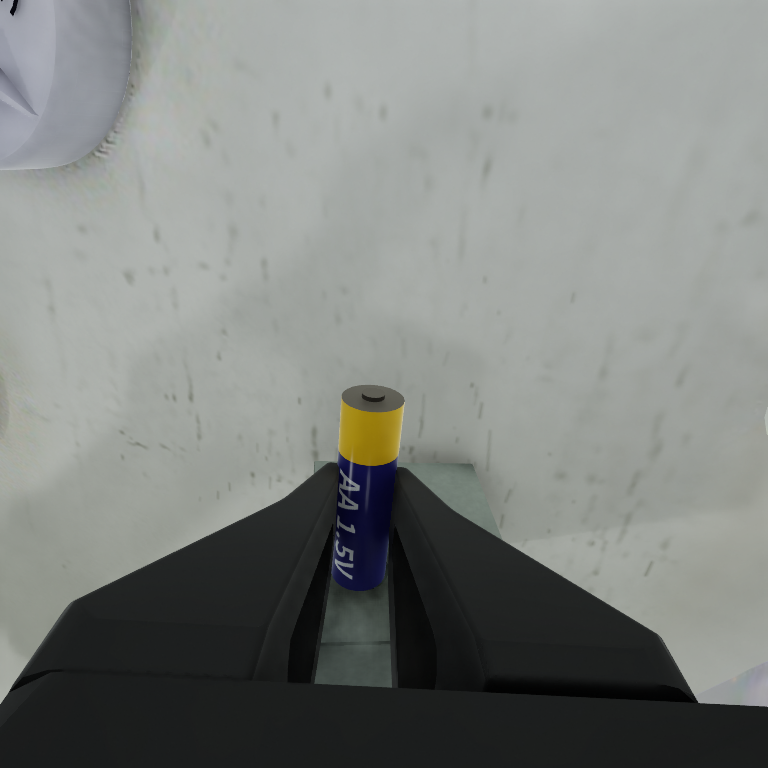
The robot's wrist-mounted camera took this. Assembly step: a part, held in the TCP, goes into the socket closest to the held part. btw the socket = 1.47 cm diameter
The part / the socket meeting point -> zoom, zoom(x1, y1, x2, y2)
zoom(230, 420, 540, 730)
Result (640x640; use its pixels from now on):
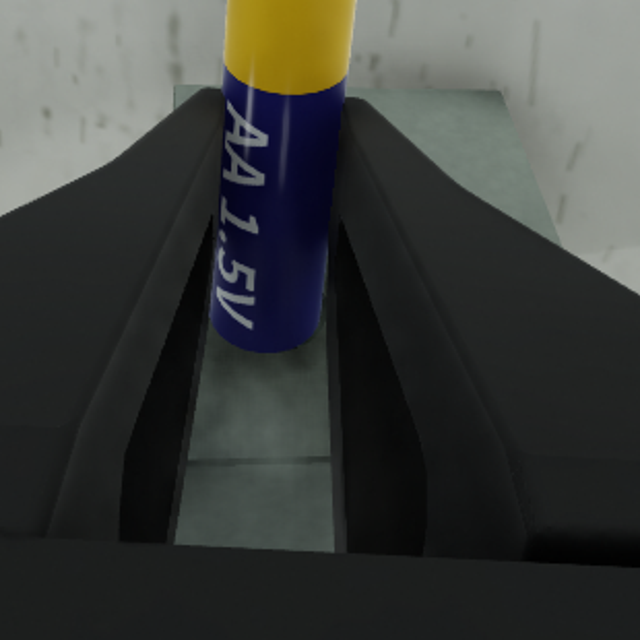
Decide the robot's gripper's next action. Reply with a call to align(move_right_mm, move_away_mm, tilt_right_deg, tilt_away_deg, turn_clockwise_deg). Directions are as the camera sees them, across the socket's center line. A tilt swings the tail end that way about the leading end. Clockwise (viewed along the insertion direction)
align(0.6, 4.8, 0, -4, 0)
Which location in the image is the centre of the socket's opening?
[269, 305]
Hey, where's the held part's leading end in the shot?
[264, 312]
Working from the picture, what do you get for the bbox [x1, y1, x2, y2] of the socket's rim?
[212, 262, 327, 352]
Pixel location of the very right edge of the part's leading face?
[320, 316]
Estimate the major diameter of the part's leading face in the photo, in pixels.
112
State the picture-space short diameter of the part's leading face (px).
82
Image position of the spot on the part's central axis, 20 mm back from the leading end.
[276, 178]
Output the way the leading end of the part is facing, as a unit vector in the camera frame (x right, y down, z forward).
[-0.09, 0.91, 0.40]
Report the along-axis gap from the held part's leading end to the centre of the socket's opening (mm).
4
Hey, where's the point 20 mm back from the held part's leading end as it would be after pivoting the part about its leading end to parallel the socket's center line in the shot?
[276, 186]
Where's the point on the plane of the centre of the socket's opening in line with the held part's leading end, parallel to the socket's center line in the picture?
[262, 335]
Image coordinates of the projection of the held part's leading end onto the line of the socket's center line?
[272, 282]
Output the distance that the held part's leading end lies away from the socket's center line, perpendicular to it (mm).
5
